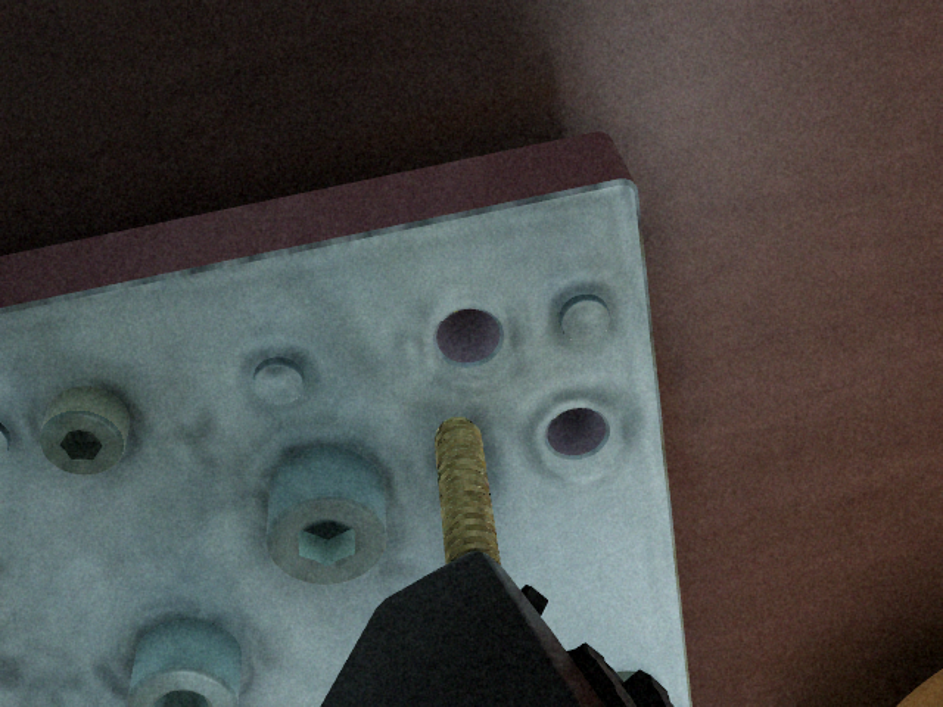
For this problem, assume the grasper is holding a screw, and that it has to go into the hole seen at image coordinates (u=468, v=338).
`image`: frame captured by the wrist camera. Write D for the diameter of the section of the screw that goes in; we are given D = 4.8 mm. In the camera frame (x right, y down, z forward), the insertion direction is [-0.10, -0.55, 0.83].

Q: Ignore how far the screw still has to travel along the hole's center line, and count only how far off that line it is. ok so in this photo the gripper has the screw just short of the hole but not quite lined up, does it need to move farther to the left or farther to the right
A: farther to the right
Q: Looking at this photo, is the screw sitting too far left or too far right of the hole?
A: It's sitting too far left.
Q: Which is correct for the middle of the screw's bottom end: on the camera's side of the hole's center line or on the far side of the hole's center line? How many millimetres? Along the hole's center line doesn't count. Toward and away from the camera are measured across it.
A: 8.7 mm to the far side
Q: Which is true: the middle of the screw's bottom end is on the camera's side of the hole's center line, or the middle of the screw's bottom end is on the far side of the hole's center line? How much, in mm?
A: 8.7 mm to the far side
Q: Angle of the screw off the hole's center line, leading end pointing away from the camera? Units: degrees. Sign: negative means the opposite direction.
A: +2
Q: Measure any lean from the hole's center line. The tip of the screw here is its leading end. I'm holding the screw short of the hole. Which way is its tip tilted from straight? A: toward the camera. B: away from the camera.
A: B
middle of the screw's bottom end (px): (457, 430)
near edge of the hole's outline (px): (464, 311)
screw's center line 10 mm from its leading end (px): (465, 491)
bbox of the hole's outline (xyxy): [436, 311, 500, 364]
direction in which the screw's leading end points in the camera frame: [-0.08, -0.53, 0.84]
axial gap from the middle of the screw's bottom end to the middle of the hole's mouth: 3.6 mm
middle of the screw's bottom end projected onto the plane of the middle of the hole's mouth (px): (454, 409)
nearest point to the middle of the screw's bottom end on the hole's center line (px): (472, 357)
